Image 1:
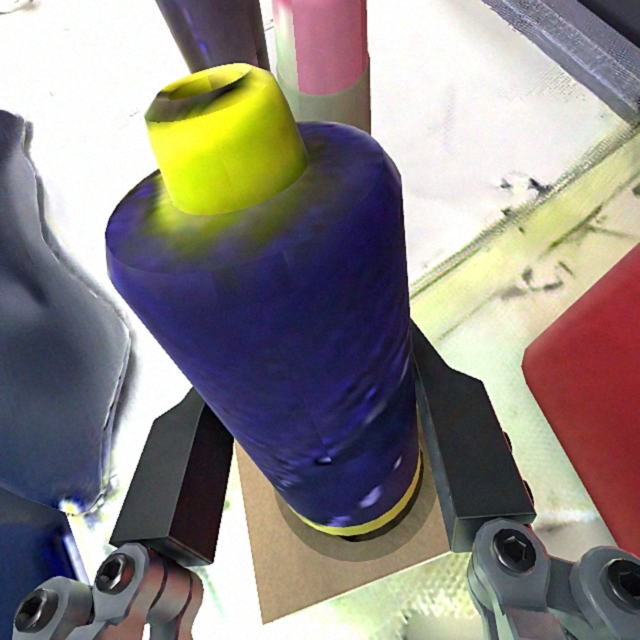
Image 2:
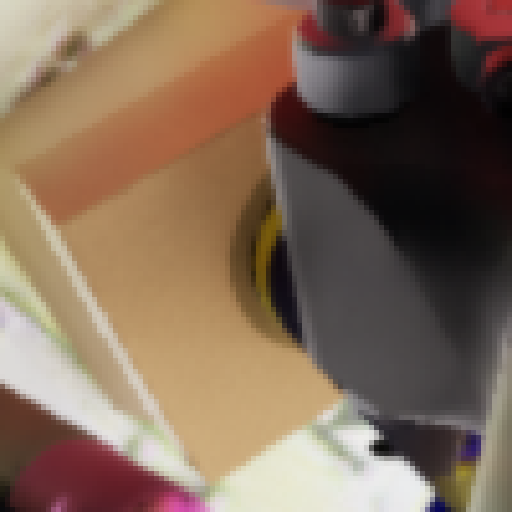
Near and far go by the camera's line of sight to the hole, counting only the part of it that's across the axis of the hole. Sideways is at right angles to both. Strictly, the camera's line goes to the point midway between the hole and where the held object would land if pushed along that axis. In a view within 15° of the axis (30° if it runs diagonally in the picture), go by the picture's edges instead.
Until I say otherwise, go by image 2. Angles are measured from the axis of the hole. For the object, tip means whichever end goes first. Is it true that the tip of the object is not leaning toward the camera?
Yes
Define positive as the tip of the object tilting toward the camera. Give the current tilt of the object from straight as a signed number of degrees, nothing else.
-10
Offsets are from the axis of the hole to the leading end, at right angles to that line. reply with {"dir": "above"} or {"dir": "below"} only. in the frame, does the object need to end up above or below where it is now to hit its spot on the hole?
{"dir": "above"}
